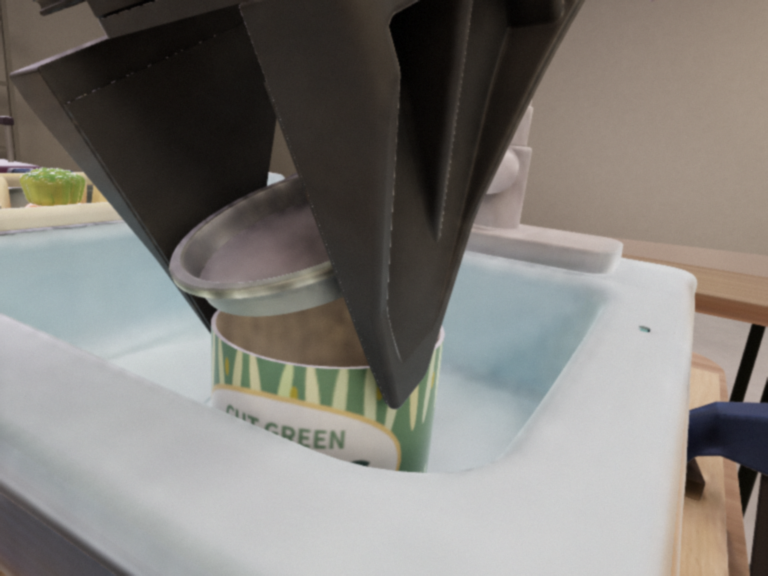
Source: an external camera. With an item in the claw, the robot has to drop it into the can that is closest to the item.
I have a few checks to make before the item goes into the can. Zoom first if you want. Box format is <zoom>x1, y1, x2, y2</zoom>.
<zoom>110, 0, 580, 470</zoom>
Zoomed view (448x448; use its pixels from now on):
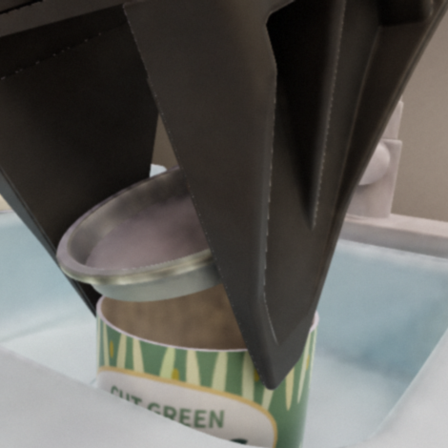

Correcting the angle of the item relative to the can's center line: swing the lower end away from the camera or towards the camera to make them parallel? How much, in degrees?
14° towards

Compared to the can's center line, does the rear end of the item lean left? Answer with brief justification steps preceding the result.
Lower end at (194, 236)
10 mm back along its center line: (181, 201)
If it were straight, that would be at (196, 197)
The difference has a component of 14.3 px left
At about 3.98 px/mm, that's 14.3 / 3.98 = 3.6 mm
Its rear end leans asin(3.6 / 10) = 21° that way, so its lower end points right
Answer: Yes

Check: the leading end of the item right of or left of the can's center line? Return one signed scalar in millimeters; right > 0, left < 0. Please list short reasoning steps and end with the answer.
Lower end at (194, 236), can at (210, 305)
Gap along the axis ≈ 20.9 mm
Pushed straight in, it lands at (190, 311)
Its miss has a component of 19.4 px left
Scale that way ≈ 3.62 px/mm
Offset = 19.4 / 3.62 = 5.4 mm
Answer: -5.4

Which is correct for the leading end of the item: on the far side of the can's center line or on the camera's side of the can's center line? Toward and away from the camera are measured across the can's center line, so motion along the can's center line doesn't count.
Camera's side
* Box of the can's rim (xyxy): [100, 275, 314, 349]
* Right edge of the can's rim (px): (313, 311)
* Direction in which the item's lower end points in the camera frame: [0.26, 0.83, 0.50]
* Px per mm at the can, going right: 3.5
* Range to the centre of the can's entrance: 14.6 cm
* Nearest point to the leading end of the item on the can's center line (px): (215, 233)
